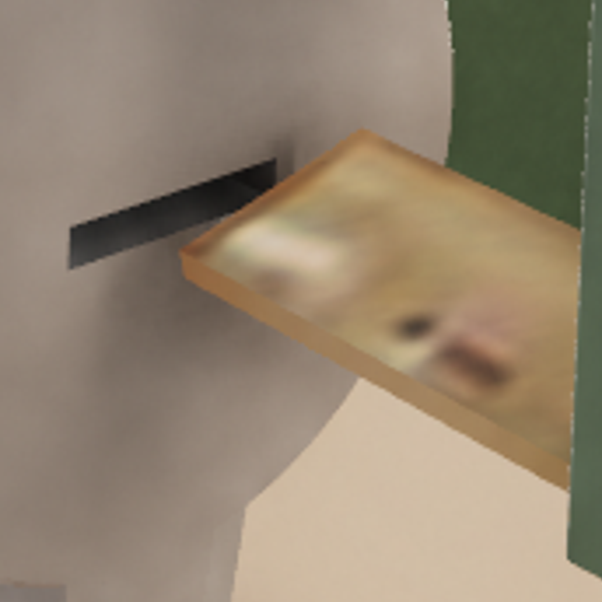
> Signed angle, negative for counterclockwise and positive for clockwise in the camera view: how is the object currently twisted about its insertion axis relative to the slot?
-14°
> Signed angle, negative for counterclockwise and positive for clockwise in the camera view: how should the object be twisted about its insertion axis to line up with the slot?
14°
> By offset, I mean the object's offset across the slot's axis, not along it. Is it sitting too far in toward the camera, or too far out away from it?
Too far out away from it
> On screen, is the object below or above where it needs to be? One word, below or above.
above
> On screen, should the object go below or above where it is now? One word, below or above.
below
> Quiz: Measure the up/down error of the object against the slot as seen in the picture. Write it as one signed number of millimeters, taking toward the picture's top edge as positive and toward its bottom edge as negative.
+3.9 mm
